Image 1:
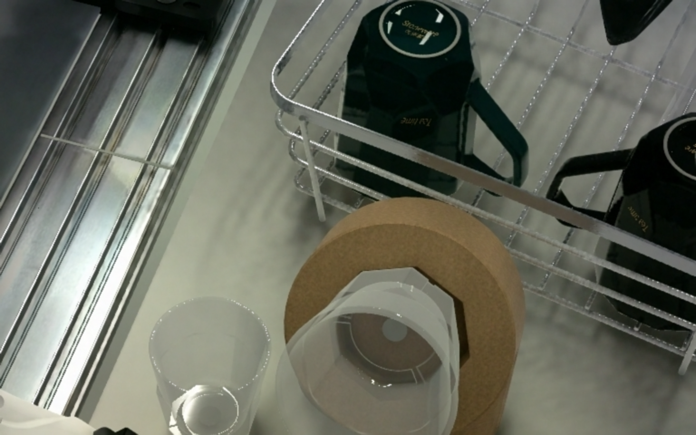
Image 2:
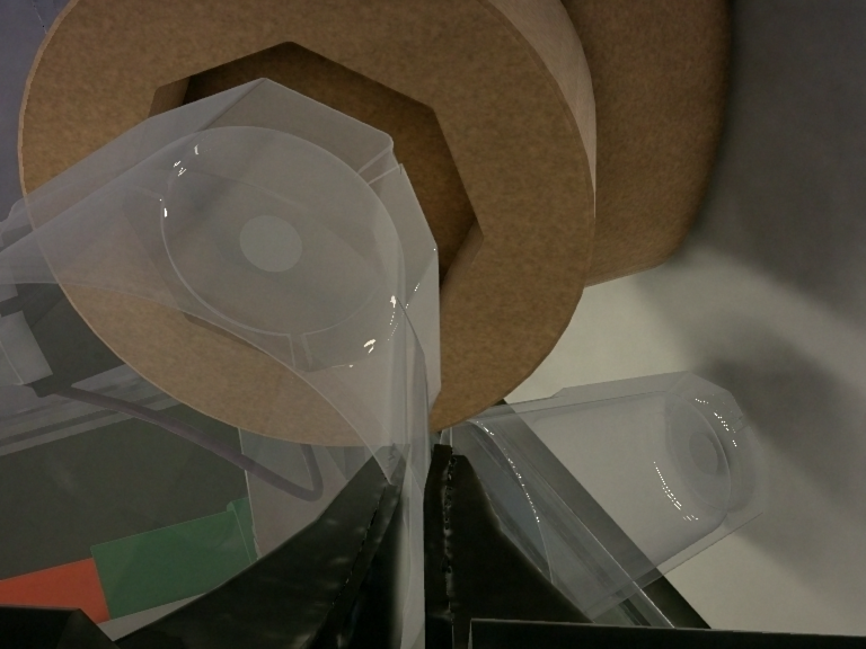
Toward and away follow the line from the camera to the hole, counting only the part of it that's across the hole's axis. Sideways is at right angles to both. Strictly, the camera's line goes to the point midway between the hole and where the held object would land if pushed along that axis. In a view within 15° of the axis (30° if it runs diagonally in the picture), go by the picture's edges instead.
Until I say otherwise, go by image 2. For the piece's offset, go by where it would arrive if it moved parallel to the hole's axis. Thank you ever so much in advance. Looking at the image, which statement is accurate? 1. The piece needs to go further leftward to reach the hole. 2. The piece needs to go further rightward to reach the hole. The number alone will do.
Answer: 2
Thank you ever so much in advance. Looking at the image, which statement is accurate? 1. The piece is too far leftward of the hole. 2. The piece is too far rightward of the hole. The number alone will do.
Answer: 1
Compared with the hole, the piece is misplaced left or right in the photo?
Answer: Left
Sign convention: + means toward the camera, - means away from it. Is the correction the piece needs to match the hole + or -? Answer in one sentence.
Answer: The correction is +.
